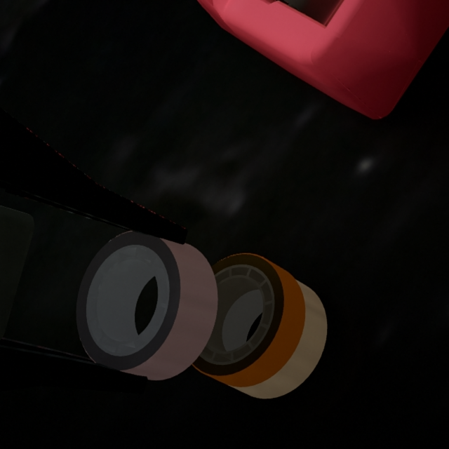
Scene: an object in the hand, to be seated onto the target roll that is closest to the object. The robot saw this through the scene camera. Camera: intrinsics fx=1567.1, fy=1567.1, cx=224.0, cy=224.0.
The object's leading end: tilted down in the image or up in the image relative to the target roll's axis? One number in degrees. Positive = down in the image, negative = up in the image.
-8
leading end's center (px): (164, 310)
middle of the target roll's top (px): (231, 314)
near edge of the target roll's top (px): (276, 337)
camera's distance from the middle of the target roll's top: 51.2 cm
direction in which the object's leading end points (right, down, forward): [0.64, 0.22, 0.74]
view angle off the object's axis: 44 deg
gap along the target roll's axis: 29 mm
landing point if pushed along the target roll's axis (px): (220, 338)
